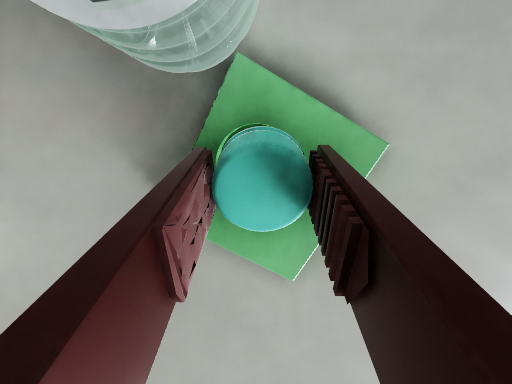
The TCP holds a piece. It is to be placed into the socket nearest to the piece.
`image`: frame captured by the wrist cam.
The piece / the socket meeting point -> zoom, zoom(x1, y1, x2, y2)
zoom(190, 90, 360, 260)
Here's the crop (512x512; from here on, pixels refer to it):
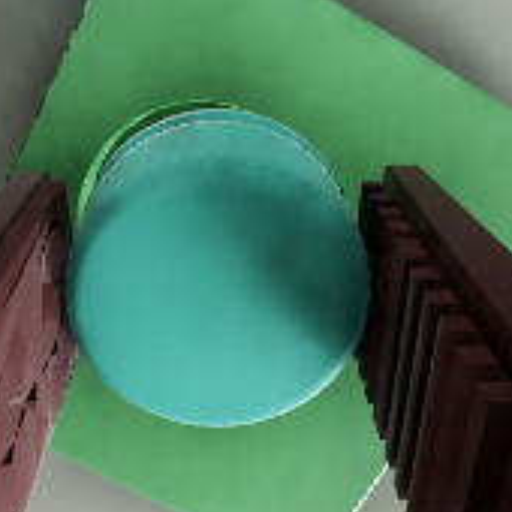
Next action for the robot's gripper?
Tilt the piece's back end 14° toward the top of the picture, pivoting on its leading end. Shift the piece 0.0023 m left. Then guide it straight in.
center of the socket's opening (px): (199, 228)
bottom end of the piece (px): (216, 243)
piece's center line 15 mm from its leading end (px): (217, 301)
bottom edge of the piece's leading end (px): (214, 353)
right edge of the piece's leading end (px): (348, 243)
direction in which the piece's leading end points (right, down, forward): [0.01, -0.50, 0.87]
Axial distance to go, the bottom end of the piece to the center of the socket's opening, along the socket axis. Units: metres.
Unclear from nearly end-on: about 0.0030 to 0.0140 m. A look from the side would help.
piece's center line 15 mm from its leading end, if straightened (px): (217, 270)
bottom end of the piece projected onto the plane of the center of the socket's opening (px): (215, 229)
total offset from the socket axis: 0.0023 m
